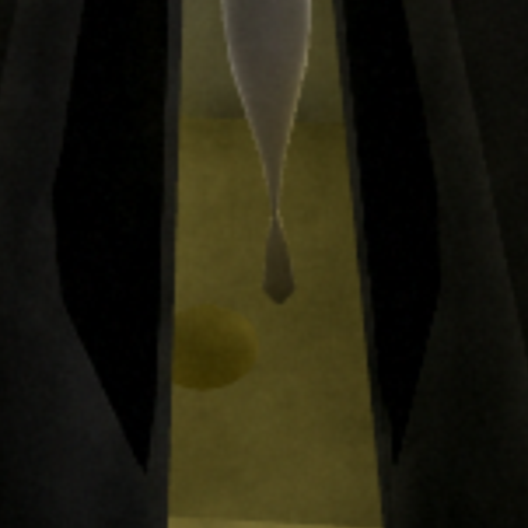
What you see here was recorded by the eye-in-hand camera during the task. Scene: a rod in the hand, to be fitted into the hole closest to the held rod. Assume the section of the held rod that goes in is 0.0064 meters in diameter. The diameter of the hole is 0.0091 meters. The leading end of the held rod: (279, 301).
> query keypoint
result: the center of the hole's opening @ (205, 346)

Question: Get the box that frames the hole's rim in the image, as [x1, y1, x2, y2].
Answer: [152, 305, 259, 390]
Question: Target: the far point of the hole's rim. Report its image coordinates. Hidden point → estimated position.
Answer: (204, 305)
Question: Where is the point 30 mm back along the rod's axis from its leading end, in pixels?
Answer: (268, 68)
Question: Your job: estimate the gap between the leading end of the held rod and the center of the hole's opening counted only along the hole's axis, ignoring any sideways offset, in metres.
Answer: 0.002 m
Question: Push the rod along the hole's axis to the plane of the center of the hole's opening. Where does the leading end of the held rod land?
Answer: (280, 318)
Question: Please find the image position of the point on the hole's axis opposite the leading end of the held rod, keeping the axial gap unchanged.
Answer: (204, 329)
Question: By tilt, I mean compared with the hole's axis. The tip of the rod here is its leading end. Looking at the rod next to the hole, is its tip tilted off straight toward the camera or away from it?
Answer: Its tip is tilted off away from the camera.
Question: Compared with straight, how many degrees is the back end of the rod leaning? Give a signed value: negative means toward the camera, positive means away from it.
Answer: -8.1°
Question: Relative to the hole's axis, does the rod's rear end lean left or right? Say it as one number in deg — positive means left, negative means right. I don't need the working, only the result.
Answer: 0.6
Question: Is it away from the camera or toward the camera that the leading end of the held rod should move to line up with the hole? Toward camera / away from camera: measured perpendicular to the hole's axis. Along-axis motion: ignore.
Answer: toward
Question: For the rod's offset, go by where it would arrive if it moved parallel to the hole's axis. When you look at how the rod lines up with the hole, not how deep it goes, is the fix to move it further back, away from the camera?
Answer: No
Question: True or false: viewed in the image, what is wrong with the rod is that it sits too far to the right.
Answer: True
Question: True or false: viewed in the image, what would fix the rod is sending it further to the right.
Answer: False
